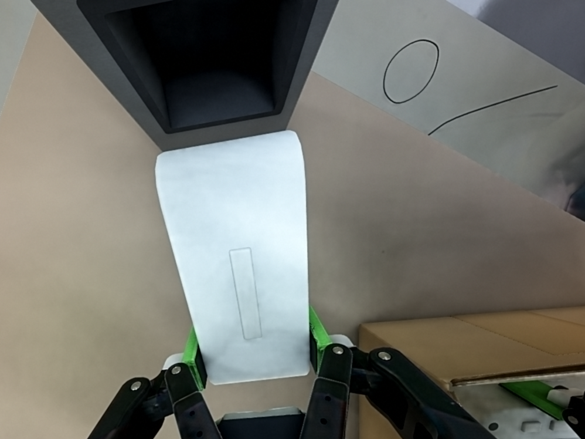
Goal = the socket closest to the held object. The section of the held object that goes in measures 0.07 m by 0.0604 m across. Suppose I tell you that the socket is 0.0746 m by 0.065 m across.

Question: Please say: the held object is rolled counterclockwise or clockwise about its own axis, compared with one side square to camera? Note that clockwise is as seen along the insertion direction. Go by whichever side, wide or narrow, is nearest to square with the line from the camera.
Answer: Counterclockwise
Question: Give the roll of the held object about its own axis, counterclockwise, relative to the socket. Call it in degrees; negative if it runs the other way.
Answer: 2
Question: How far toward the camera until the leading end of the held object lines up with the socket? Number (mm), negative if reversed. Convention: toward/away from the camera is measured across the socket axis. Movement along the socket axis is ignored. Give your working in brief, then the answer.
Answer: Leading end at (226, 144), socket at (216, 78)
Gap along the axis ≈ 26.6 mm
Pushed straight in, it lands at (217, 85)
Its miss has a component of 7.3 px away from the camera
Scale that way ≈ 1.44 px/mm
Offset = 7.3 / 1.44 = 5.1 mm
Answer: 5.1
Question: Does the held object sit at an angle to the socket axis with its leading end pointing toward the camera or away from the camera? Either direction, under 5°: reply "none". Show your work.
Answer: If it were straight, the held object would be seen about 69° from end-on
It's seen about 84° from end-on
Its rear end leans 84 - 69 = 15° away from the camera, so its leading end points toward the camera
Answer: Toward
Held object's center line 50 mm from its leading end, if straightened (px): (241, 244)
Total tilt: 15°
